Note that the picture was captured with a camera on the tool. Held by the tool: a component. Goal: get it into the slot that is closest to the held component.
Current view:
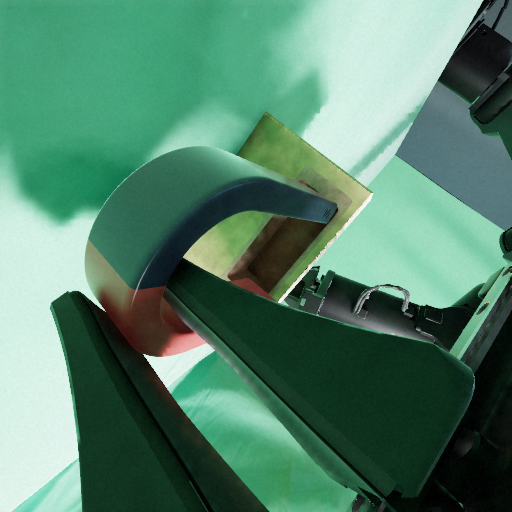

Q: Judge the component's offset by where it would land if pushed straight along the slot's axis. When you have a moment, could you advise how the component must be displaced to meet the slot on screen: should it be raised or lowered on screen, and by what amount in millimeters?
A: Raised, 2.7 mm
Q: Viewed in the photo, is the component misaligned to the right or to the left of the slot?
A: Right
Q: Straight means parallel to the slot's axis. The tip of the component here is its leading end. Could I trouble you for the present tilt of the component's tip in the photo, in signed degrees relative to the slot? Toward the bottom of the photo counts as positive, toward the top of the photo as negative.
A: +3°
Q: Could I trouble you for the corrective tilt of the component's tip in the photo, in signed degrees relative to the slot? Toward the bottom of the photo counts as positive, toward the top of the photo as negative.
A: -3°
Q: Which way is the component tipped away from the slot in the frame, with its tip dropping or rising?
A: dropping
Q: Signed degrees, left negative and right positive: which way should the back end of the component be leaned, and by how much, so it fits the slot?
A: +14°
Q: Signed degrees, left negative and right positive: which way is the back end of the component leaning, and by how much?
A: -14°
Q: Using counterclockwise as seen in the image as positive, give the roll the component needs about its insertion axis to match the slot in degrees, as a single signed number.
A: -8
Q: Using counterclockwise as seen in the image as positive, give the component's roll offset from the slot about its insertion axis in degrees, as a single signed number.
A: 8
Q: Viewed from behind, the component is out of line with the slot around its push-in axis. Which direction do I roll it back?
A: Clockwise
